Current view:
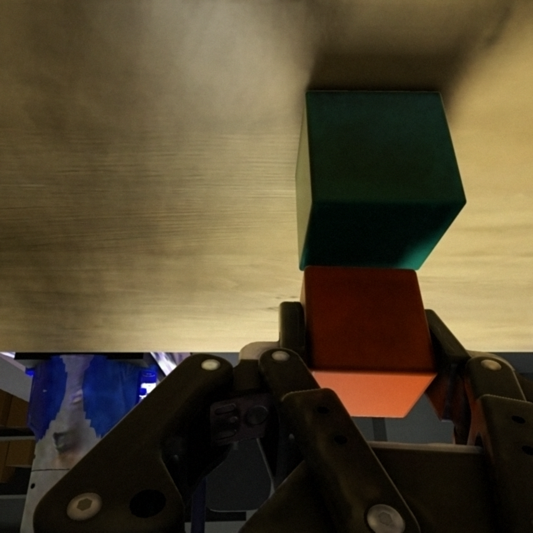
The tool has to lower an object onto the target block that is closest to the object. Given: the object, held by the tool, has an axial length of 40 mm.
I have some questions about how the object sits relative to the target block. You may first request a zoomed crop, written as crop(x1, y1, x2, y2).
crop(223, 110, 533, 420)
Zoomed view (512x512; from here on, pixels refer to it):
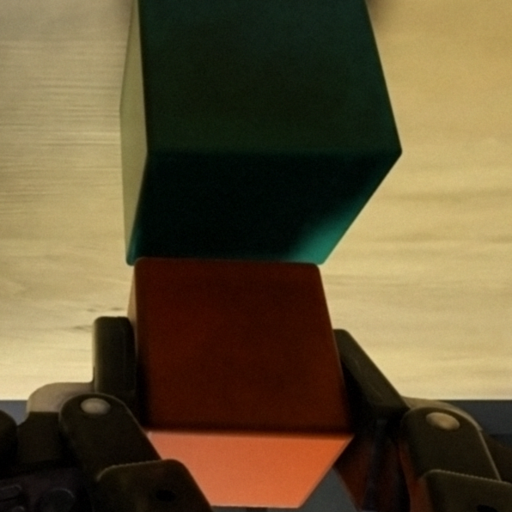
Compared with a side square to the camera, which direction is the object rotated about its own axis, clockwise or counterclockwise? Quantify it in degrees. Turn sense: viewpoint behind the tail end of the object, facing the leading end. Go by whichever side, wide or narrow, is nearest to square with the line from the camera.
Clockwise, 13°
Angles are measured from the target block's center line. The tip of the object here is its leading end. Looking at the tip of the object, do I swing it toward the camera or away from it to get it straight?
Toward
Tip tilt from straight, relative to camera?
11° away from the camera.
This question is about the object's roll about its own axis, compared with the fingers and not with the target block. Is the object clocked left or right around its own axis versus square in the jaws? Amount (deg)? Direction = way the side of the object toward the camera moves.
0°
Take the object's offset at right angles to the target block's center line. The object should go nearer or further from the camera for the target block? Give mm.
Nearer, 13 mm.
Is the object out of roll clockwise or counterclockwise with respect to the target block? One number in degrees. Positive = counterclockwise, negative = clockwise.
0
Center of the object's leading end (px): [212, 307]
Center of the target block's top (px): [247, 218]
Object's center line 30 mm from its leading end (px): [224, 428]
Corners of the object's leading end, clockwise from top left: [134, 253], [320, 259], [277, 352], [121, 347]
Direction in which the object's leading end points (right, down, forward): [0.02, -0.80, 0.60]
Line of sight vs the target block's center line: 62°
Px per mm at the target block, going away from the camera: 2.1
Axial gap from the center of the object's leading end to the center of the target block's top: 15 mm
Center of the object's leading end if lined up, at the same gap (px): [256, 279]
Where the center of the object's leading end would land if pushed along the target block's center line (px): [206, 248]
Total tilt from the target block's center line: 11°
